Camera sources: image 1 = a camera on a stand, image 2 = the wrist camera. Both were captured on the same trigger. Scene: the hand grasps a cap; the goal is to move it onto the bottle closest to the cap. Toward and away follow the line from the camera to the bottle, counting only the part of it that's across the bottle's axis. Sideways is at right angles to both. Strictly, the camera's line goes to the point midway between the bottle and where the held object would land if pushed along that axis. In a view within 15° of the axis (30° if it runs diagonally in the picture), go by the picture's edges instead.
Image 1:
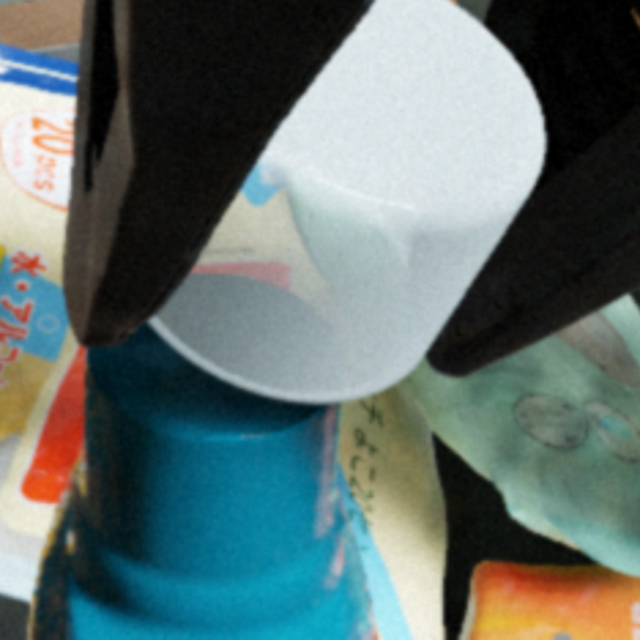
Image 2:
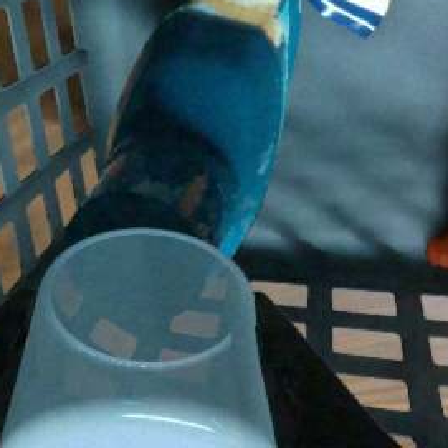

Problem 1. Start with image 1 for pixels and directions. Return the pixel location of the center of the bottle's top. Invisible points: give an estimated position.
(215, 344)
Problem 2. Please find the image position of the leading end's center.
(272, 269)
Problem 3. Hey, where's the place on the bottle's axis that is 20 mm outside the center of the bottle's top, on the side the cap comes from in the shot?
(223, 181)
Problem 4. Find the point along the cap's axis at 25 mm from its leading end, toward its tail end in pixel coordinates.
(365, 88)
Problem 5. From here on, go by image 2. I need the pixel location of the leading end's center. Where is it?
(146, 303)
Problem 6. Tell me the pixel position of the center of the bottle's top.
(131, 263)
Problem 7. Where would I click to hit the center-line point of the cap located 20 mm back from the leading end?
(139, 432)
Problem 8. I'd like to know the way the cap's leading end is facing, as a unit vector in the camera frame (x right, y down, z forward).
[0.06, -0.54, 0.84]
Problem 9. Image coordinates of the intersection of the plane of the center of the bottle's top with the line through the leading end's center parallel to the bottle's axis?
(161, 269)
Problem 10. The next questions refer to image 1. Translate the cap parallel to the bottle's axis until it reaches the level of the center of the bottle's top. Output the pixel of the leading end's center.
(266, 341)
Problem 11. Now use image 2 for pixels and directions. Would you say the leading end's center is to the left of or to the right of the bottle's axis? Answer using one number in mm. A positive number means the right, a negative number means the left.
5
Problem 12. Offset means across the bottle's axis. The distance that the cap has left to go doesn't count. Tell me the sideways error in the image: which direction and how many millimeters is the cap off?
Right, 5 mm
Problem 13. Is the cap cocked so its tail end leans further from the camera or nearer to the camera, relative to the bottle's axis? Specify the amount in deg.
Further, 7 degrees
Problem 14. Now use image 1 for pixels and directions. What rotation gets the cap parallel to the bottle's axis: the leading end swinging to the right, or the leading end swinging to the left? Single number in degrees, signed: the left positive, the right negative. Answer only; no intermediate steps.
-16
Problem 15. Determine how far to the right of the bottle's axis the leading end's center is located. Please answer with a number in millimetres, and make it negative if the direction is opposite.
5
